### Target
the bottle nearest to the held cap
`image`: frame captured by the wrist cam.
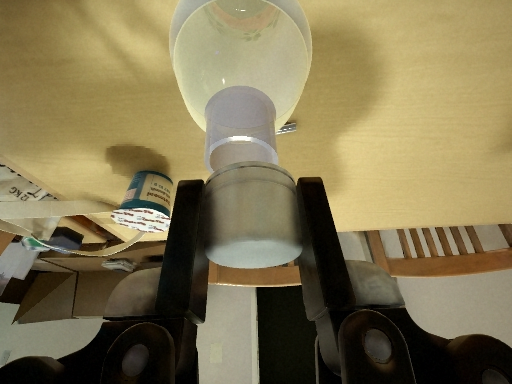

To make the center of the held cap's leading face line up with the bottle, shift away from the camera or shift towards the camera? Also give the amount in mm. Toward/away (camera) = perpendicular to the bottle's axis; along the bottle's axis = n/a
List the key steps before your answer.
Leading end at [250, 188], bottle at [241, 163]
Gap along the axis ≈ 5.4 mm
Pushed straight on, it lands at [249, 176]
Its miss has a component of 12.8 px away from the camera
Scale that way ≈ 1.76 px/mm
Offset = 12.8 / 1.76 = 7.3 mm
Final answer: towards, 7.3 mm

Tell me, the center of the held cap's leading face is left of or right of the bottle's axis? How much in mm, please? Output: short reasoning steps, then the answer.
Leading end at [250, 188], bottle at [241, 163]
Gap along the axis ≈ 5.4 mm
Pushed straight on, it lands at [249, 176]
Its miss has a component of 7.7 px right
Scale that way ≈ 2.86 px/mm
Offset = 7.7 / 2.86 = 2.7 mm
Final answer: right, 2.7 mm
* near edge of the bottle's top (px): [241, 135]
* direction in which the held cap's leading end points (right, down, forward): [-0.04, -0.84, 0.53]
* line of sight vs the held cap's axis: 57 deg
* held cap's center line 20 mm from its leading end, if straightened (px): [251, 244]
